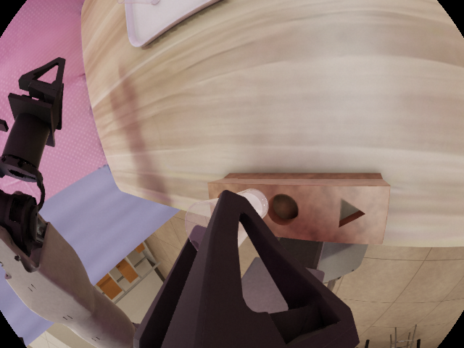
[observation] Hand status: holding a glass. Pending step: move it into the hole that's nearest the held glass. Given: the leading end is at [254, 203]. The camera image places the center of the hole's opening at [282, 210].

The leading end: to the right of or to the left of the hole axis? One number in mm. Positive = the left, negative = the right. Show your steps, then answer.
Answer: Leading end at [254, 203], hole at [282, 210]
Gap along the axis ≈ 26.7 mm
Pushed straight in, it lands at [267, 195]
Its miss has a component of 15.4 px to the left
Scale that way ≈ 1.1 px/mm
Offset = 15.4 / 1.1 = 14.0 mm
So: 14.0
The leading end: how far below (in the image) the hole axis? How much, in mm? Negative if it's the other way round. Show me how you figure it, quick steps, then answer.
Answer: Leading end at [254, 203], hole at [282, 210]
Gap along the axis ≈ 26.7 mm
Pushed straight in, it lands at [267, 195]
Its miss has a component of 12.5 px toward the top of the picture
Scale that way ≈ 1.11 px/mm
Offset = 12.5 / 1.11 = 11.3 mm
So: -11.3
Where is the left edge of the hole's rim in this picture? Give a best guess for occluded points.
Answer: [267, 207]
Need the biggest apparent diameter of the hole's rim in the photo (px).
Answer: 33 px
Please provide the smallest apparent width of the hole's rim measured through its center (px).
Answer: 30 px
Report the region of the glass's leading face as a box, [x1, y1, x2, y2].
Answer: [240, 188, 269, 218]
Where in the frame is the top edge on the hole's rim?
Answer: [283, 194]
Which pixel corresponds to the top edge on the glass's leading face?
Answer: [254, 188]
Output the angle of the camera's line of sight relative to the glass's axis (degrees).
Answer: 30°
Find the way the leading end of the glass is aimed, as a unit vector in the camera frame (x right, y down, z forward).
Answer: [0.52, -0.14, 0.84]
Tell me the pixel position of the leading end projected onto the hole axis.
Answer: [270, 221]
